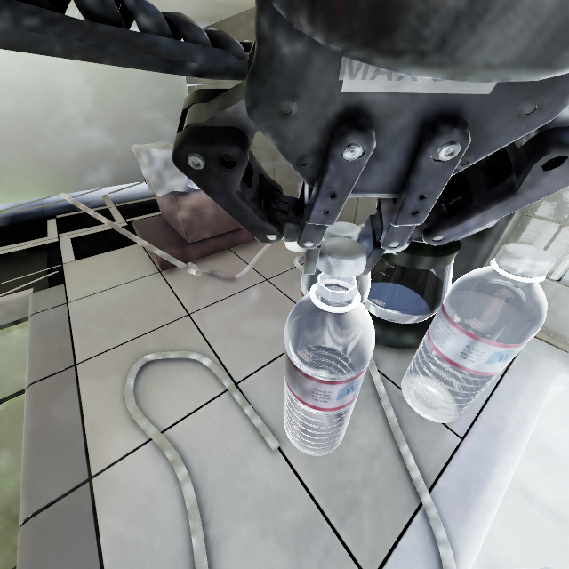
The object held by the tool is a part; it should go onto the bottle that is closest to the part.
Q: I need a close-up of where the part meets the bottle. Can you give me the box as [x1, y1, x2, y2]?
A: [300, 220, 400, 320]
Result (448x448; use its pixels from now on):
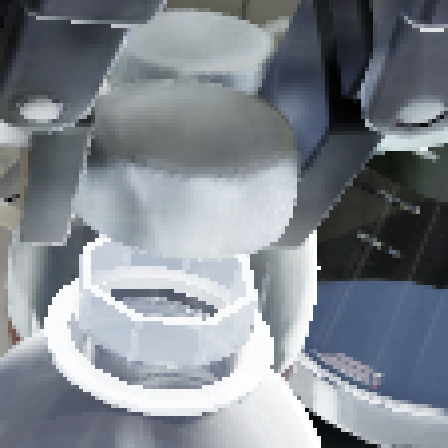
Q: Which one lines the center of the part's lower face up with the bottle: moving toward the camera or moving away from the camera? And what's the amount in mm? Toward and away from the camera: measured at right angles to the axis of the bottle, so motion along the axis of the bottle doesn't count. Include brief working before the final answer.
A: Bottom at (177, 198), bottle at (167, 270)
Gap along the axis ≈ 7.1 mm
Pushed straight on, it lands at (170, 241)
Its miss has a component of 29.3 px away from the camera
Scale that way ≈ 4.14 px/mm
Offset = 29.3 / 4.14 = 7.1 mm
Final answer: Toward, 7.1 mm
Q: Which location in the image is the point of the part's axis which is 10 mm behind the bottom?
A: (188, 133)
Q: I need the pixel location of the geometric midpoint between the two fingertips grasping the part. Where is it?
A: (156, 185)
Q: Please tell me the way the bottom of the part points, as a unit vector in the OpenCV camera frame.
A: [0.00, 0.81, 0.59]
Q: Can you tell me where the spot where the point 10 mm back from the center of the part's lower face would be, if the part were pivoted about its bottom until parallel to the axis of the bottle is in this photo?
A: (188, 134)
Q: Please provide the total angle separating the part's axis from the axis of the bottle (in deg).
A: 1 degree
